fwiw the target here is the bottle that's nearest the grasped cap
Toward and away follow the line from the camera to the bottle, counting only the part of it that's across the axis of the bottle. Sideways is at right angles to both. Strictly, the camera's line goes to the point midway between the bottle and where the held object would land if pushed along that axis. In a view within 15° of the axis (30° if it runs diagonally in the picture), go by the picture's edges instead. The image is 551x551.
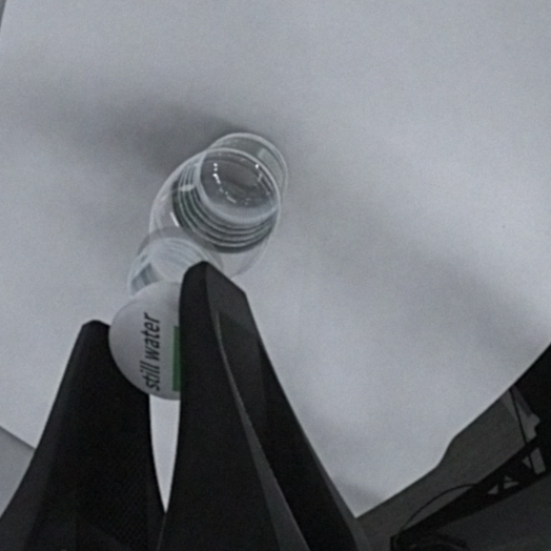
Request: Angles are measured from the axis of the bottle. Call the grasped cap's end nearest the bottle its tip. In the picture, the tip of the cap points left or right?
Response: right

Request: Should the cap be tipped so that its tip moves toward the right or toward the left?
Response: Its tip should move toward the left.

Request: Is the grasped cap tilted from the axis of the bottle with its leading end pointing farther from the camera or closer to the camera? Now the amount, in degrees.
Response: 3° farther

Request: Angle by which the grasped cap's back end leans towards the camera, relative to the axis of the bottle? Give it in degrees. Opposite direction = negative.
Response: 3

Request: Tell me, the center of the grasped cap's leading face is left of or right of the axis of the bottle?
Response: right

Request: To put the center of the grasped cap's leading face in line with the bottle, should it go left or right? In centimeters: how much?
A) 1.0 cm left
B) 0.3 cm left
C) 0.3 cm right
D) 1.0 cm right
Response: A
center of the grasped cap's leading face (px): [176, 332]
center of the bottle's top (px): [161, 294]
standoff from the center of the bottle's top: 1.4 cm
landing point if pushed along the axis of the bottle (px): [191, 306]
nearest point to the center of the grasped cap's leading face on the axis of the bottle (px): [144, 319]
